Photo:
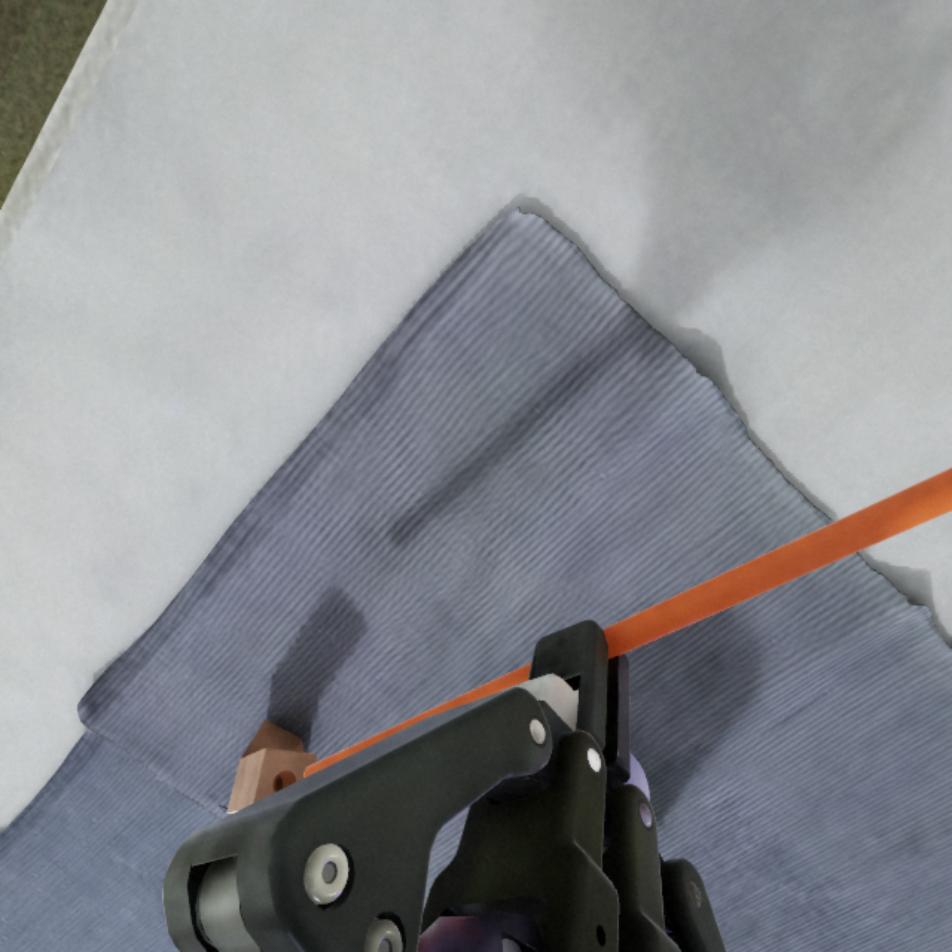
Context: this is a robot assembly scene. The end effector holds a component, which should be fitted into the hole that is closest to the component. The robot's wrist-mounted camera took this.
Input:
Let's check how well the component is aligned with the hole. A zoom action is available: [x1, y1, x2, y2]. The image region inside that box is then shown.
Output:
[210, 710, 360, 860]
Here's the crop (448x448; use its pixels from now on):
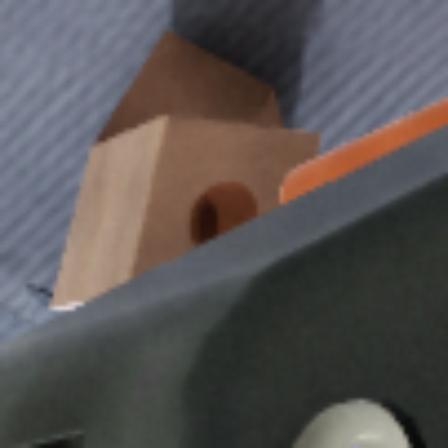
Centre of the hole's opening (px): (224, 219)
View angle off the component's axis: 39 degrees
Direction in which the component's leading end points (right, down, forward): [-0.77, 0.51, 0.39]
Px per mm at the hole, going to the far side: 7.5
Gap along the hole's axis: 30.2 mm
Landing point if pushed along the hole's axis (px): (224, 221)
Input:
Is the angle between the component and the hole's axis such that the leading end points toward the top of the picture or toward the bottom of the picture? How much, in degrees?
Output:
Hard to tell from this view: somewhere between 38 degrees up and 15 degrees down. I'd look again from closer, or from another side.
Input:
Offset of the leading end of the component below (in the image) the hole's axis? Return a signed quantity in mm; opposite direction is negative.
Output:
0.3
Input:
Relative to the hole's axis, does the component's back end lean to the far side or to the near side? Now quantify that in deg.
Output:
Hard to tell from this view: probably between 0 degrees and 53 degrees to the far side. I'd look again from closer, or from another side.
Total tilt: 19 degrees
